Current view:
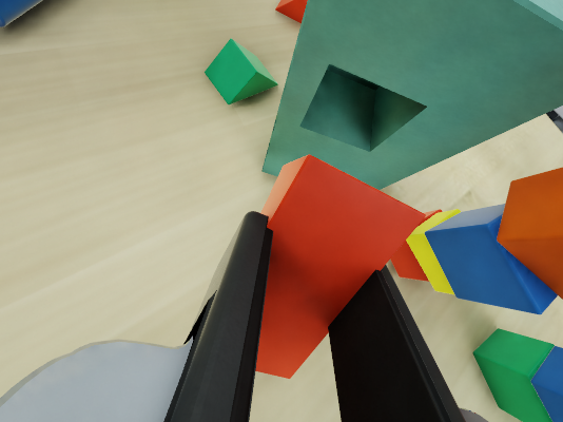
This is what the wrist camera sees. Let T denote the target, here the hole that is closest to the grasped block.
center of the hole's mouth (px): [354, 118]
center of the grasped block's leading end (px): [342, 184]
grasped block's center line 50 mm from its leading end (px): [257, 387]
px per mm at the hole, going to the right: 3.1
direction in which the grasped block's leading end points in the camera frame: [0.40, -0.90, 0.17]
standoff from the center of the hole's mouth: 26.0 mm
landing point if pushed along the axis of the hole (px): [353, 109]
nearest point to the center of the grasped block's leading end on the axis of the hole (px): [343, 190]
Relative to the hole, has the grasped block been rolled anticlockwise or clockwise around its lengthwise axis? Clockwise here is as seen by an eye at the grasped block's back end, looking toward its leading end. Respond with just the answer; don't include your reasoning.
clockwise
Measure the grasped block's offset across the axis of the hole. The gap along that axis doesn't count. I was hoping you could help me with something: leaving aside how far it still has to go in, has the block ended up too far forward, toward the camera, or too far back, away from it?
forward
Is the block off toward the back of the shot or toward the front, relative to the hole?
Toward the front
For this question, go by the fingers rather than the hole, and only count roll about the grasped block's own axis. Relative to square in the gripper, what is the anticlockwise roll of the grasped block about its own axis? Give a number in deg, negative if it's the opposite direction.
1
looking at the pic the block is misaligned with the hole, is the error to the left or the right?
to the left
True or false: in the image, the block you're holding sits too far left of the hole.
True
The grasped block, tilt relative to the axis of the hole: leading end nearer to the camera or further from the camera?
nearer
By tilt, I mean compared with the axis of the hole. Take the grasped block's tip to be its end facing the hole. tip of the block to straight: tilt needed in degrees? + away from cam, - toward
+13°
